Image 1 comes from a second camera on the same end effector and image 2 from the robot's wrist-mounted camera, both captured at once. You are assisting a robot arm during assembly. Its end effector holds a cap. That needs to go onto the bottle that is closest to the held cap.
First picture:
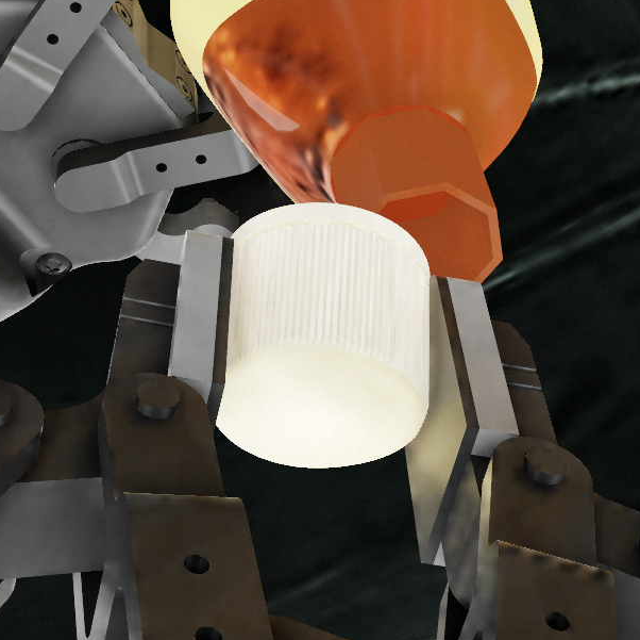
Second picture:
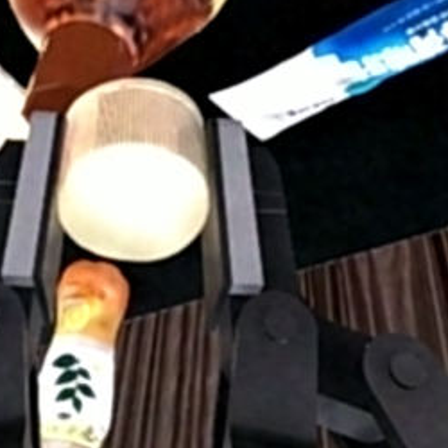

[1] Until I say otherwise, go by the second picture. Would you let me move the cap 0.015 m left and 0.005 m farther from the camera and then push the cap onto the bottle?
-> No. Swing the cap's rear end 3.5° left and 15.0° farther from the camera, pivoting on its leading end. Then make that move, and guide it straight on.

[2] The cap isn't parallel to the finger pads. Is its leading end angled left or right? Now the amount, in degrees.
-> Left, 0.2°
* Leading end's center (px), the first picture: (325, 269)
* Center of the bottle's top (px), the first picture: (425, 250)
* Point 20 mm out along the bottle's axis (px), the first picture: (449, 336)
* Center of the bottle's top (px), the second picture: (70, 118)
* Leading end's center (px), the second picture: (134, 134)
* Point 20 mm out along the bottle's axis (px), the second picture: (52, 186)
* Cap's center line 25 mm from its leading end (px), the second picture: (132, 206)
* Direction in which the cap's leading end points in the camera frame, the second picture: [0.02, -0.55, 0.84]
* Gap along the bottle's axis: 0.005 m
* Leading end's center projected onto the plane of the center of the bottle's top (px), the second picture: (136, 119)
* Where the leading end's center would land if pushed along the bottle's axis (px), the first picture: (322, 249)
